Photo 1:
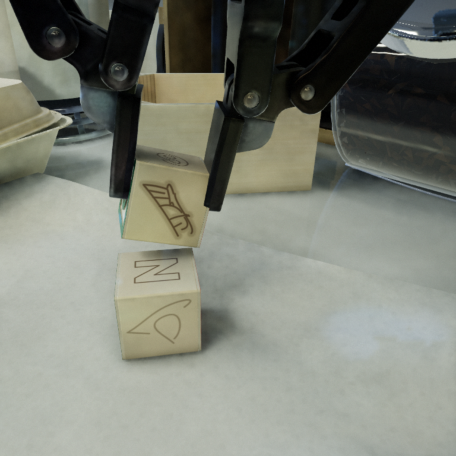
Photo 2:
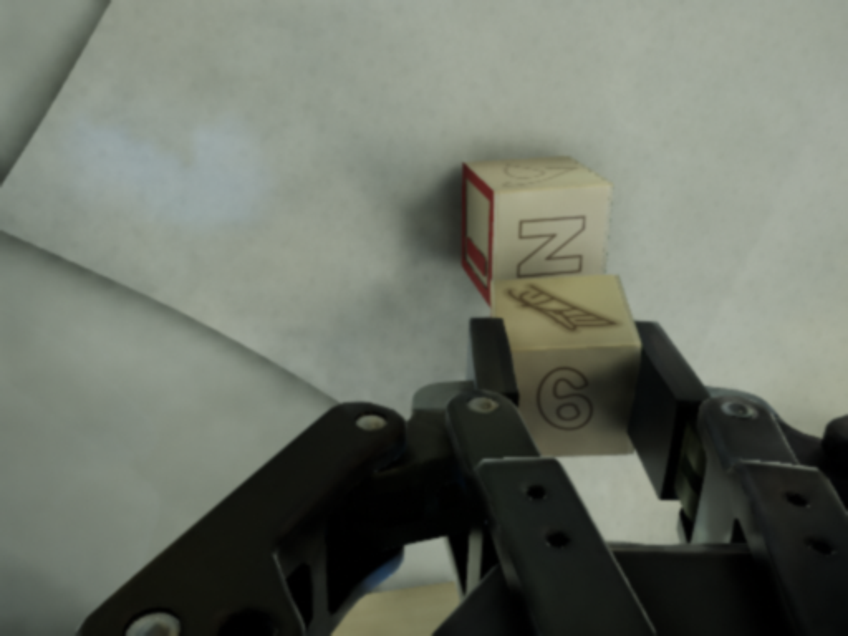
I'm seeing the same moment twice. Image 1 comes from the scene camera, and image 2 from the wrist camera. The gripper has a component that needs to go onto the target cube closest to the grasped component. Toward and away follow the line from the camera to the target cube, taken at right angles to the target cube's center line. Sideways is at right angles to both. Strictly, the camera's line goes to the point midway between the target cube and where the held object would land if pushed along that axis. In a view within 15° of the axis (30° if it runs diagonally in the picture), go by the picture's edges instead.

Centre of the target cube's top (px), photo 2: [551, 247]
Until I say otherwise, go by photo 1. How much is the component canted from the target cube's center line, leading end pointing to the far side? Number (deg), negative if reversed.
-6
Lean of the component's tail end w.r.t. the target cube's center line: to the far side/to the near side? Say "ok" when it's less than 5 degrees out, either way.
Far side
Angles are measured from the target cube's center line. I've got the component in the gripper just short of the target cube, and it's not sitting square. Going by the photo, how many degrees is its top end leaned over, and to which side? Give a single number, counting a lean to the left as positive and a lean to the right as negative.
-15°
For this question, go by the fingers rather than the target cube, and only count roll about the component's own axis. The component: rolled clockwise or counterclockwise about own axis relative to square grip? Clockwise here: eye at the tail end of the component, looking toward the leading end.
Counterclockwise
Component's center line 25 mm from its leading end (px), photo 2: [563, 392]
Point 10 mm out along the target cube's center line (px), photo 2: [566, 261]
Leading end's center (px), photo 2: [553, 329]
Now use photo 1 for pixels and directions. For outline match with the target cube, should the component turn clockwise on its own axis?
Yes
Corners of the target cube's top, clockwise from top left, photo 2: [493, 191], [614, 183], [603, 297], [489, 308]
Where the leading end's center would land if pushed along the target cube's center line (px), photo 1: [157, 244]
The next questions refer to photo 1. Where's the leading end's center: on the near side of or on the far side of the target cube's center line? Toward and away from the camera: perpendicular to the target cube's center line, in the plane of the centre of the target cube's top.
Far side
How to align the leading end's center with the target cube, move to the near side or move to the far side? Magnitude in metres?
Near side, 0.0185 m
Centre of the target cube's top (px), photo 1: [156, 270]
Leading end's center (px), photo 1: [156, 228]
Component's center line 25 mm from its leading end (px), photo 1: [169, 169]
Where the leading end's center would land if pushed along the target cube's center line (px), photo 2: [542, 316]
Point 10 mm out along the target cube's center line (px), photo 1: [155, 247]
